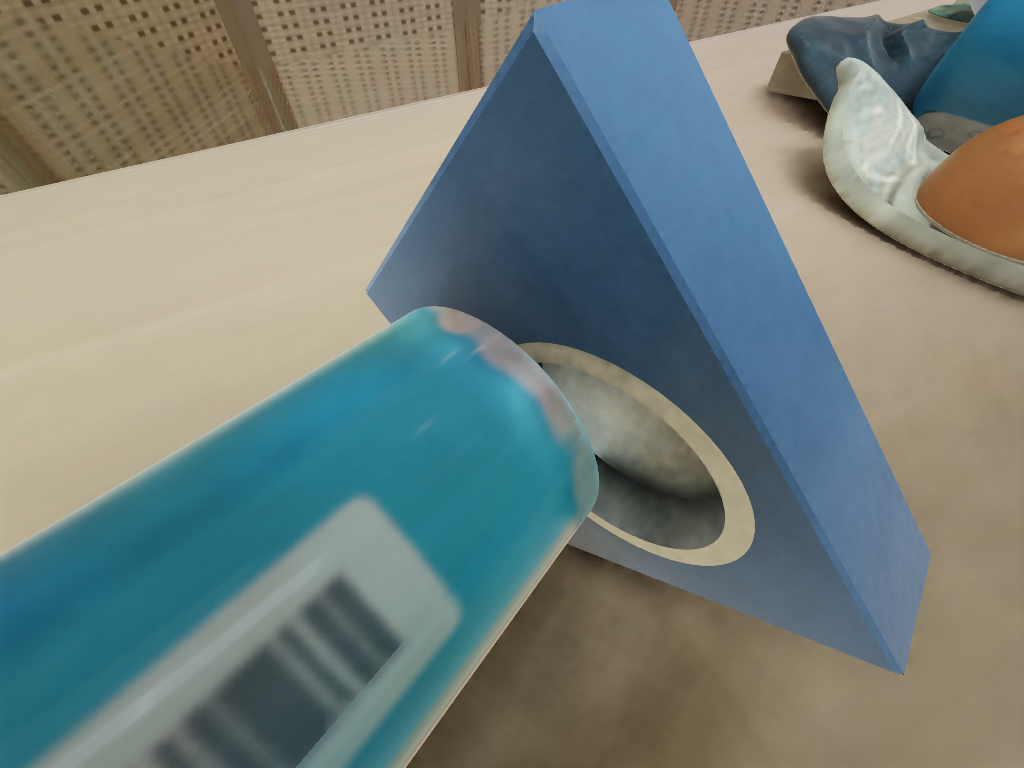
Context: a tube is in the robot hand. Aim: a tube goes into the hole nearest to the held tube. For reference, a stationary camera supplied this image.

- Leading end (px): (490, 418)
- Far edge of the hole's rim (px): (559, 486)
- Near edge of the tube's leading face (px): (528, 346)
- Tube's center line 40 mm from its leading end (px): (255, 632)
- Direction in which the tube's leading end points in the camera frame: [0.64, -0.56, 0.53]
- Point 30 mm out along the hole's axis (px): (487, 598)
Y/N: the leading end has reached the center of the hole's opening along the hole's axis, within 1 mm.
No
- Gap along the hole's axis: 11 mm
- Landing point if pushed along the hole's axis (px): (531, 378)
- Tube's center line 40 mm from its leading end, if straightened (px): (268, 634)
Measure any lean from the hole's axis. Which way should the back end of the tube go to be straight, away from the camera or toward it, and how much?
Away from the camera, 5.3 degrees.
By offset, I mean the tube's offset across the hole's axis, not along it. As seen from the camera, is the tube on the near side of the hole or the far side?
near
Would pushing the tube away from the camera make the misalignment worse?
No
